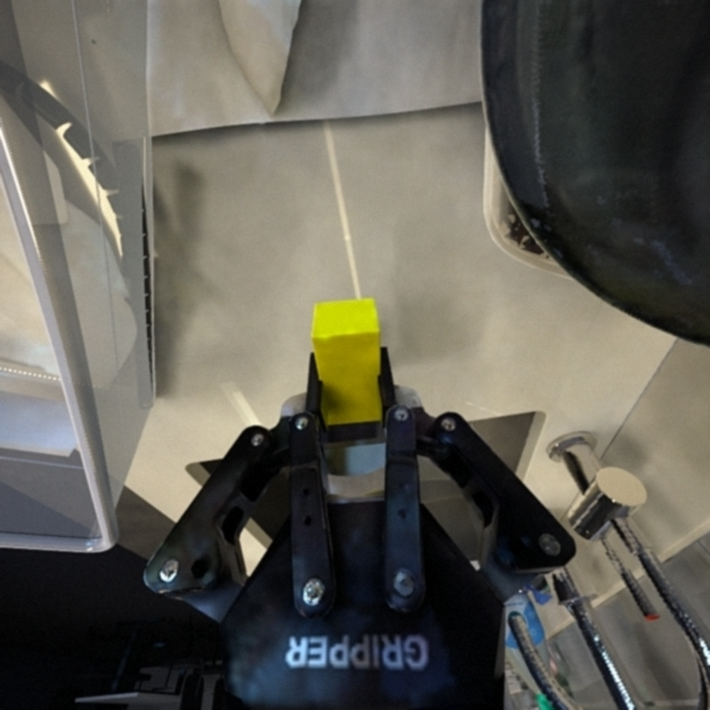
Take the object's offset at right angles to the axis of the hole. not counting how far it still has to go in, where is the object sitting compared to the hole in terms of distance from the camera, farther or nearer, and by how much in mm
farther, 7.3 mm

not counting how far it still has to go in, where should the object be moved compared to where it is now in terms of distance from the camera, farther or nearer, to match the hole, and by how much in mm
nearer, 7.3 mm

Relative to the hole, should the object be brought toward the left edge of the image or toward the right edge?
It should be brought toward the left edge.

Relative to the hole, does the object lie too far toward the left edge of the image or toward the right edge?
It lies too far toward the right edge.
